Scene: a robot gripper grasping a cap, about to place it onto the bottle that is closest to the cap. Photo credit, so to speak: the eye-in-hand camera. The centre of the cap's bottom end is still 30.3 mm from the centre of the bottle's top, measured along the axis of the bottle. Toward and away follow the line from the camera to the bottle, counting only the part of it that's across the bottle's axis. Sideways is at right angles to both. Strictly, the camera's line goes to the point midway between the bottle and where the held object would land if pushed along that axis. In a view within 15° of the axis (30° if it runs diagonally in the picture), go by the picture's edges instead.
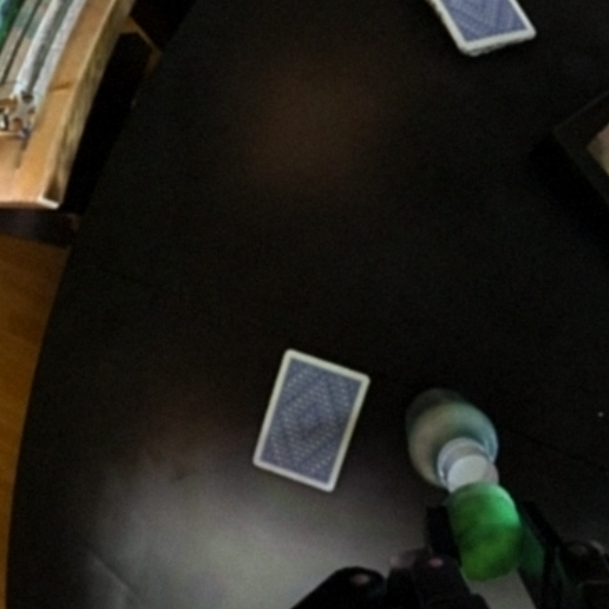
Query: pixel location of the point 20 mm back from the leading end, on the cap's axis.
(487, 549)

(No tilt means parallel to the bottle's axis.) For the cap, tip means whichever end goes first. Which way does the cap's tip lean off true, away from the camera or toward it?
Toward

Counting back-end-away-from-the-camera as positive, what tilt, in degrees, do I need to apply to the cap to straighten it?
-16 degrees

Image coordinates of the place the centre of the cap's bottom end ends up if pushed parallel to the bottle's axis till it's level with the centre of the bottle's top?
(464, 487)

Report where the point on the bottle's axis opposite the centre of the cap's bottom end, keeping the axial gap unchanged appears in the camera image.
(485, 503)

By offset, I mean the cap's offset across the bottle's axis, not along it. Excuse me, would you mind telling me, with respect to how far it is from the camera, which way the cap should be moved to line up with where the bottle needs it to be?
Nearer the camera

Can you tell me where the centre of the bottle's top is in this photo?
(472, 480)

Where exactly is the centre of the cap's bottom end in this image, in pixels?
(476, 511)

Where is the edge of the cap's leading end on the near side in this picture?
(461, 485)

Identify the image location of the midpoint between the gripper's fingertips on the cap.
(478, 530)
